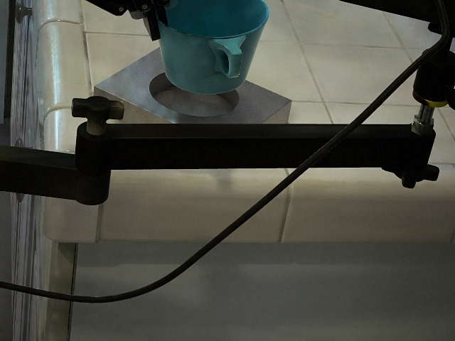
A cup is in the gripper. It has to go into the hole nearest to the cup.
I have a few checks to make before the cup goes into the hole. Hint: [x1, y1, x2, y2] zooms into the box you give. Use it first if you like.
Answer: [100, 0, 280, 180]
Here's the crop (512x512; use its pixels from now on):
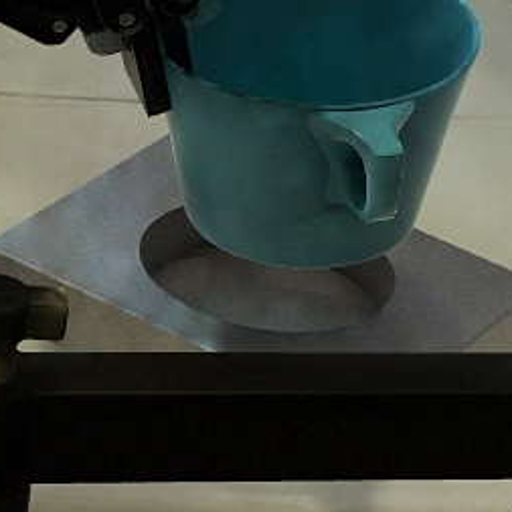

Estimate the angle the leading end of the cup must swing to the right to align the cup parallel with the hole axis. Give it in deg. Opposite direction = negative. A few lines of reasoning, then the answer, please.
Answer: Leading end at (300, 214)
50 mm back along its center line: (308, 65)
If it were straight, that would be at (322, 66)
The difference has a component of 14.4 px to the left
At about 3.44 px/mm, that's 14.4 / 3.44 = 4.2 mm
Its upper end leans asin(4.2 / 50) = 5° that way, so its leading end points to the right
Answer: -5

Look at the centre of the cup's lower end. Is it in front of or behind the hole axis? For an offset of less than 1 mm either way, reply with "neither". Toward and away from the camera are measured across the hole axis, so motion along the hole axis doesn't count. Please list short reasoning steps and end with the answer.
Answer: Leading end at (300, 214), hole at (268, 263)
Gap along the axis ≈ 24.1 mm
Pushed straight in, it lands at (289, 282)
Its miss has a component of 15.8 px toward the viewer
Scale that way ≈ 1.68 px/mm
Offset = 15.8 / 1.68 = 9.4 mm
Answer: In front
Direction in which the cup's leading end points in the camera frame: [-0.06, 0.81, 0.58]
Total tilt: 5°
